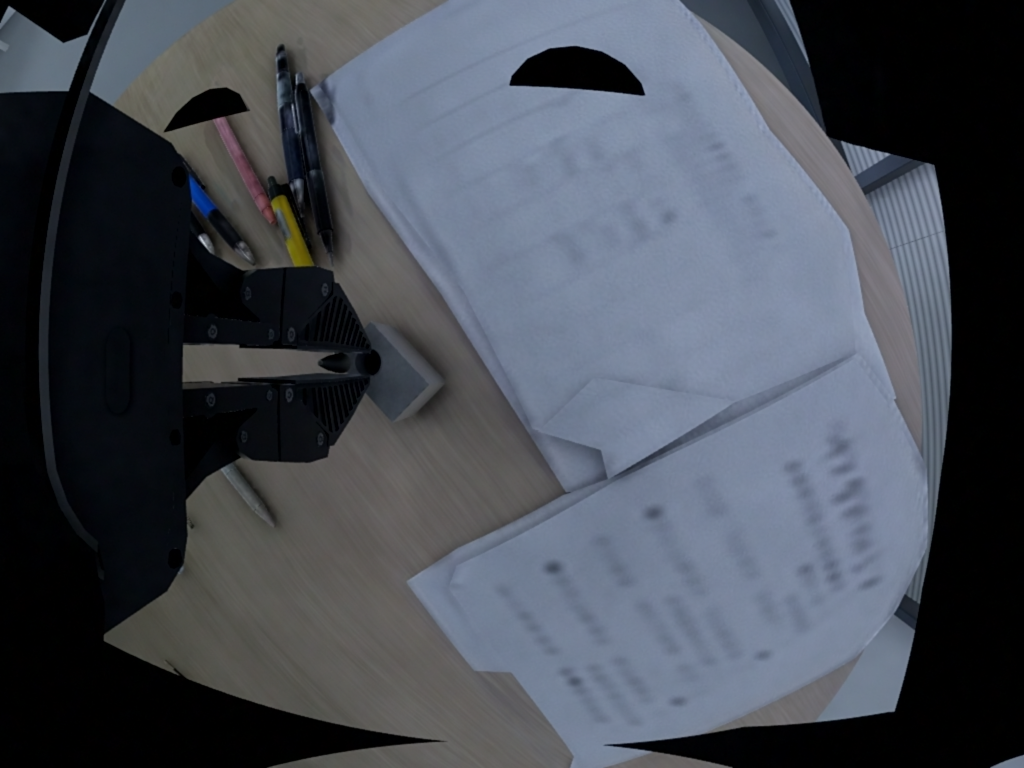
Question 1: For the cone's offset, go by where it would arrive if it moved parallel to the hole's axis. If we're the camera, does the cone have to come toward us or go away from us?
toward us
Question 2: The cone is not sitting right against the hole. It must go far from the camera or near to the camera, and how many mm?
Near to the camera, by 6.4 mm.
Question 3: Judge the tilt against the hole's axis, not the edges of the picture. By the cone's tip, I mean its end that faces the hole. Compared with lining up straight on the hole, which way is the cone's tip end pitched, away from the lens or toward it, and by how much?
Toward the lens, 2.8°
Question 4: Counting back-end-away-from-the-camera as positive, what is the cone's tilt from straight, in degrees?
2.8 degrees
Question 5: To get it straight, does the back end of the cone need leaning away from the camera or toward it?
Toward the camera
